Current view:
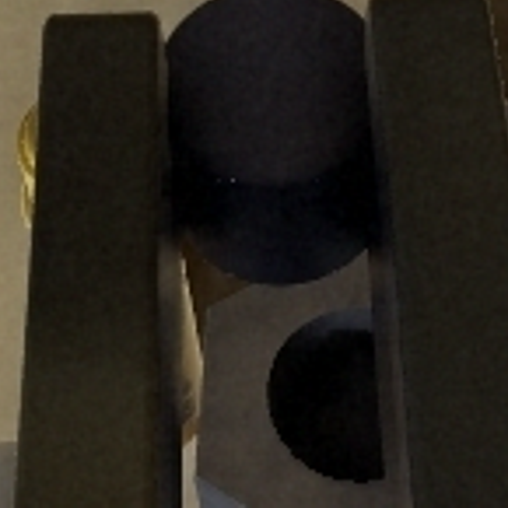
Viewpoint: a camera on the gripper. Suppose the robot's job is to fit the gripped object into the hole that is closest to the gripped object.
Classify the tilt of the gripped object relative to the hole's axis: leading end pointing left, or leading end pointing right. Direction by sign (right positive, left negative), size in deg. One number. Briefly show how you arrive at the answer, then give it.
Leading end at (279, 182)
10 mm back along its center line: (274, 113)
If it were straight, that would be at (272, 101)
The difference has a component of 1.5 px right
At about 15.0 px/mm, that's 1.5 / 15.0 = 0.1 mm
Its tail end leans asin(0.1 / 10) = 1° that way, so its leading end points left
Answer: -1

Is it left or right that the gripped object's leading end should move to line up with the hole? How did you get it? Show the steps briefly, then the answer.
Leading end at (279, 182), hole at (357, 392)
Gap along the axis ≈ 41.8 mm
Pushed straight in, it lands at (303, 429)
Its miss has a component of 56.6 px left
Scale that way ≈ 10.94 px/mm
Offset = 56.6 / 10.94 = 5.2 mm
Answer: Right

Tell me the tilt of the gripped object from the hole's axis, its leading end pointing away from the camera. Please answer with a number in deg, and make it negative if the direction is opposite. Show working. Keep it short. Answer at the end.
Leading end at (279, 182)
10 mm back along its center line: (274, 113)
If it were straight, that would be at (272, 101)
The difference has a component of 11.2 px closer to the camera
At about 12.46 px/mm, that's 11.2 / 12.46 = 0.9 mm
Its tail end leans asin(0.9 / 10) = 5° that way, so its leading end points farther from the camera
Answer: 5

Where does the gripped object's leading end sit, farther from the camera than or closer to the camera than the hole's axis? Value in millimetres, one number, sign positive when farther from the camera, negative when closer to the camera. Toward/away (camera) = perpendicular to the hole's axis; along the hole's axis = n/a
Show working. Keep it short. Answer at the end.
Leading end at (279, 182), hole at (357, 392)
Gap along the axis ≈ 41.8 mm
Pushed straight in, it lands at (303, 429)
Its miss has a component of 35.6 px closer to the camera
Scale that way ≈ 10.53 px/mm
Offset = 35.6 / 10.53 = 3.4 mm
Answer: -3.4
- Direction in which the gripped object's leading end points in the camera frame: [0.08, 0.61, 0.79]
